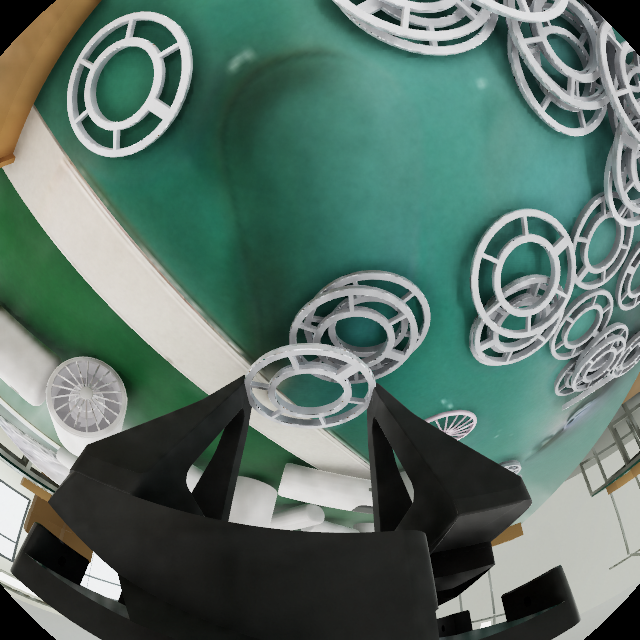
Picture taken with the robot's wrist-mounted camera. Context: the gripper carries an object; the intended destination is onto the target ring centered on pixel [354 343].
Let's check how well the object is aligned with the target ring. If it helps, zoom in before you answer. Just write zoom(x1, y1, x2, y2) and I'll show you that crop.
zoom(210, 150, 530, 470)
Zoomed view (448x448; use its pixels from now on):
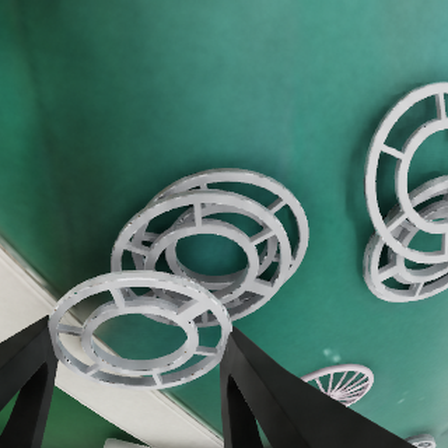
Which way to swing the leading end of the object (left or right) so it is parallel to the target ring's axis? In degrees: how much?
Right, 1.3°
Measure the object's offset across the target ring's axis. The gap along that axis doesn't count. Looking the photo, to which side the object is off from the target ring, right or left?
Left
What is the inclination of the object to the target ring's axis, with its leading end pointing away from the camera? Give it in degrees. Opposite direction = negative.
0.2
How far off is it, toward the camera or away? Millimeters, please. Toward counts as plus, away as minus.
-12.2 mm
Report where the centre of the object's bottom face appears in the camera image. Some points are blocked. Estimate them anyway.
[139, 332]
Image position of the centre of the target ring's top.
[202, 271]
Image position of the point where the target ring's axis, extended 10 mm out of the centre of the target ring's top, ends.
[205, 296]
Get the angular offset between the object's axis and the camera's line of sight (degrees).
52.3°
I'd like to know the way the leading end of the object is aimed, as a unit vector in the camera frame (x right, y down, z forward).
[-0.02, -0.63, 0.78]
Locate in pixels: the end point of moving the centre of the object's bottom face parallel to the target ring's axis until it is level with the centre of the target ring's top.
[140, 301]
